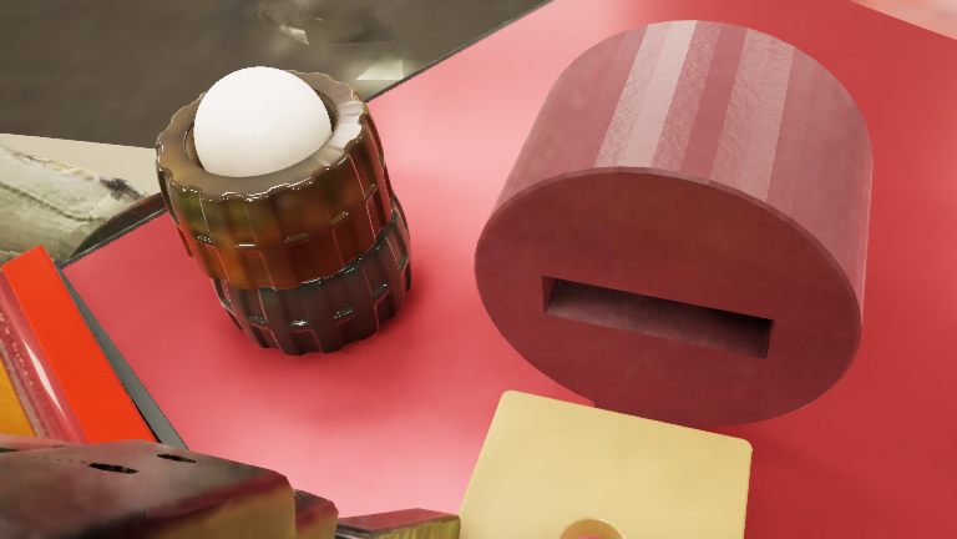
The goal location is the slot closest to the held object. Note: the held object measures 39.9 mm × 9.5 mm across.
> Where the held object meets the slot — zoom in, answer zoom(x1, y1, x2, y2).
zoom(490, 129, 900, 539)
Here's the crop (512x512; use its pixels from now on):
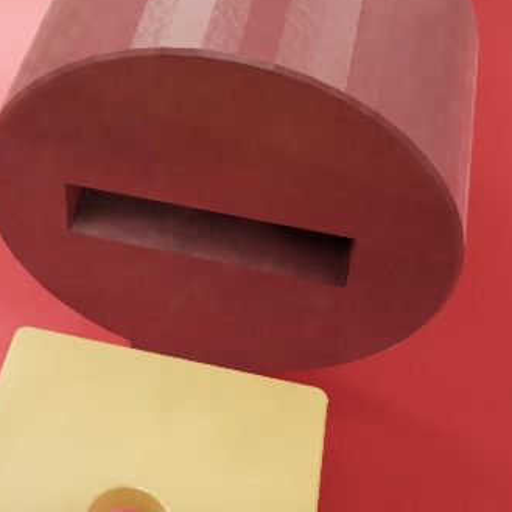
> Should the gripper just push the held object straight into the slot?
Not yet. Tilt the held object's tail end 5.5° away from the camera, pivoting on its leading end. Then guide it straight in.
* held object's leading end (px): [165, 376]
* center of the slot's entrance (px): [203, 234]
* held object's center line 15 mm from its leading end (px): [142, 474]
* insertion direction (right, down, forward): [0.33, -0.72, 0.61]
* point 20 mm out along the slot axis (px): [172, 346]
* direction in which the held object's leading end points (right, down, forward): [0.30, -0.66, 0.69]
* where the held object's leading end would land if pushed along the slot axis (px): [204, 234]
